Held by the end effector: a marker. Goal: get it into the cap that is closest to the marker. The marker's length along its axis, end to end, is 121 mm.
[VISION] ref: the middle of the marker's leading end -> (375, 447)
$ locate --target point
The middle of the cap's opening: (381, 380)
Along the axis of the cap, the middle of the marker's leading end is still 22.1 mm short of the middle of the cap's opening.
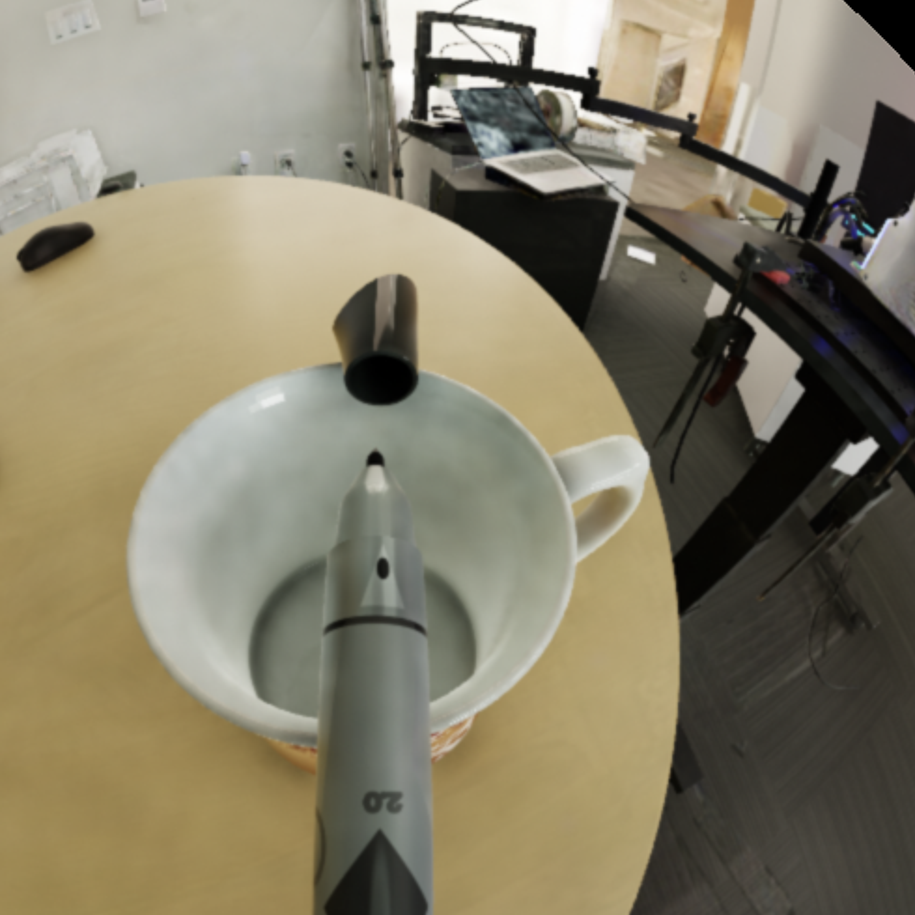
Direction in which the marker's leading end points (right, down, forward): [0.01, -0.85, 0.53]
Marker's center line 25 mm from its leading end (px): (375, 566)
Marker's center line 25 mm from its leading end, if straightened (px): (371, 567)
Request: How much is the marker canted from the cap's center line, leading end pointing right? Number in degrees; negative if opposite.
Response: -1
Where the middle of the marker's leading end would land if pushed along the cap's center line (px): (377, 371)
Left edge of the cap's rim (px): (348, 379)
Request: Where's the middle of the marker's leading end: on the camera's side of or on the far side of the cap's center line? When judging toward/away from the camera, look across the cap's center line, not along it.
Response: Camera's side
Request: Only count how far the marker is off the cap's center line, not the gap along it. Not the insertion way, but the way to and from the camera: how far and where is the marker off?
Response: 2.3 mm too close to the camera
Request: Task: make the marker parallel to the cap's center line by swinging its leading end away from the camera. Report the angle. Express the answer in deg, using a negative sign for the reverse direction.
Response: -1
